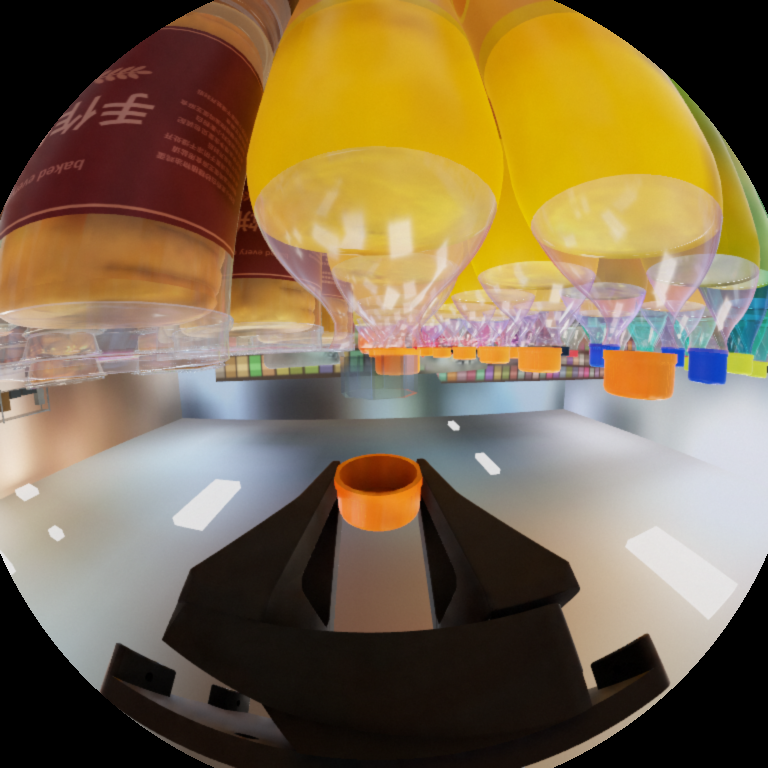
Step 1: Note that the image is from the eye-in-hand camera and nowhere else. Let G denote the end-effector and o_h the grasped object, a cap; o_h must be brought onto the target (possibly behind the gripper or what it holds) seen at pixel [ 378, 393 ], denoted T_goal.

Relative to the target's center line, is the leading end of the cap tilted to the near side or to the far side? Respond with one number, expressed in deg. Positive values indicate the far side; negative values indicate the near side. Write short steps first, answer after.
Leading end at (378,472)
10 mm back along its center line: (378,495)
If it were straight, that would be at (378,496)
The difference has a component of 0.9 px to the far side
At about 1.29 px/mm, that's 0.9 / 1.29 = 0.7 mm
Its rear end leans asin(0.7 / 10) = 4° that way, so its leading end points to the near side
Answer: -4
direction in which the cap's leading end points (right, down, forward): [-0.02, -0.98, -0.19]
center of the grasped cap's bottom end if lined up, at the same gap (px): (380,469)
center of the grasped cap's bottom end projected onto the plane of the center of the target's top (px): (376,394)
